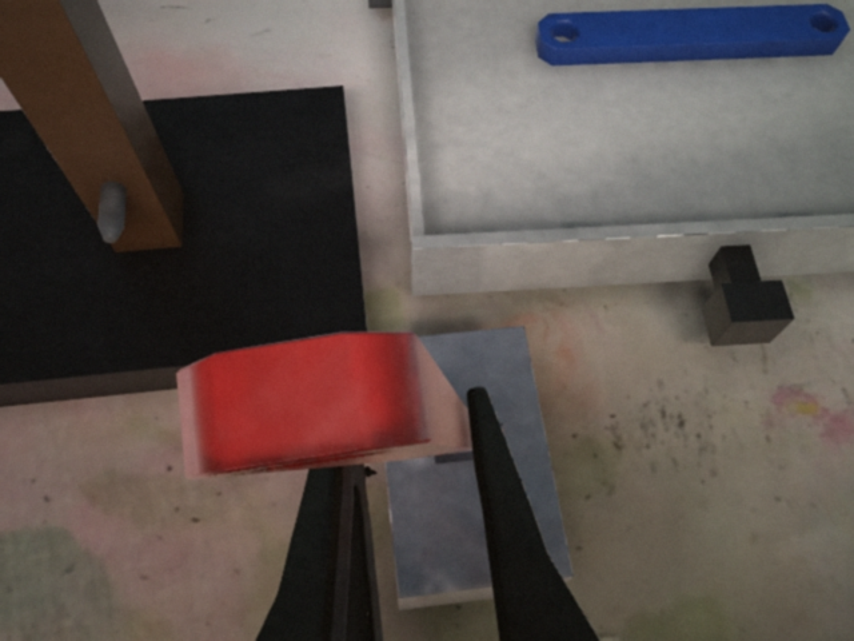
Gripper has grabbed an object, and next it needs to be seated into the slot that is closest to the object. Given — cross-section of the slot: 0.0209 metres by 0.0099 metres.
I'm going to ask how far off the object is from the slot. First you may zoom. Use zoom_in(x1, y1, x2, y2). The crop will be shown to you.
zoom_in(300, 270, 590, 560)
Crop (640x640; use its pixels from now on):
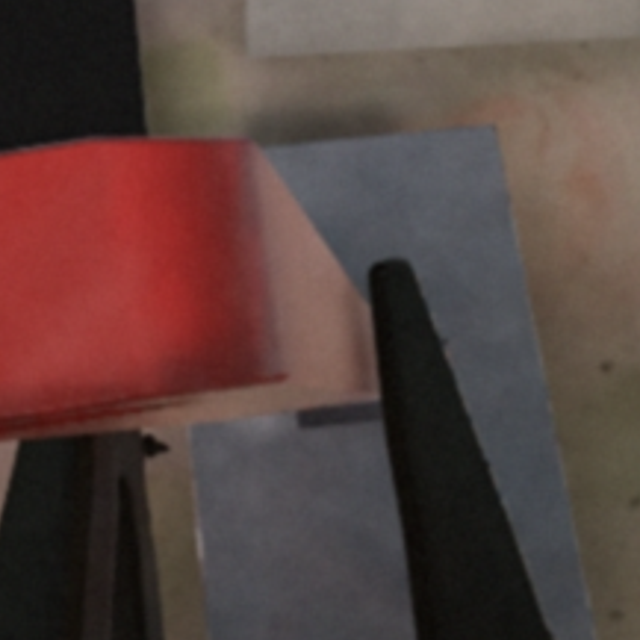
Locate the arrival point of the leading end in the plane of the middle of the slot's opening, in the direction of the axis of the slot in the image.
[307, 379]
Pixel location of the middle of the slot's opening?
[374, 382]
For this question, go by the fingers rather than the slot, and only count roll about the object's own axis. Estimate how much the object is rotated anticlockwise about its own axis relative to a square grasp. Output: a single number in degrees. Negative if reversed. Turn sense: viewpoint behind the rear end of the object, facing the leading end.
0.5
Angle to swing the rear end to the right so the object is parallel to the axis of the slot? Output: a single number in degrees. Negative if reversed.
3.2
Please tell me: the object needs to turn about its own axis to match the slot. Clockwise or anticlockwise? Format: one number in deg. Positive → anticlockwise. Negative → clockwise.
-1.1
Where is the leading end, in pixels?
[308, 371]
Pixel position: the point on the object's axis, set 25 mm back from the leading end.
[292, 368]
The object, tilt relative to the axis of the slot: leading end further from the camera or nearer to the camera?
further
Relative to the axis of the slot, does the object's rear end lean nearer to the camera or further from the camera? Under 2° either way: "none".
nearer
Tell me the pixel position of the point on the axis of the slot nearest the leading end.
[376, 374]
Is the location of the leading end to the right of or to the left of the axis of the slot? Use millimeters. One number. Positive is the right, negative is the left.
-8.4
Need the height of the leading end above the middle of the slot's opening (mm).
3.4 mm
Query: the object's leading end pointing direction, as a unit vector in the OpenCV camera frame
[0.09, 0.17, 0.98]
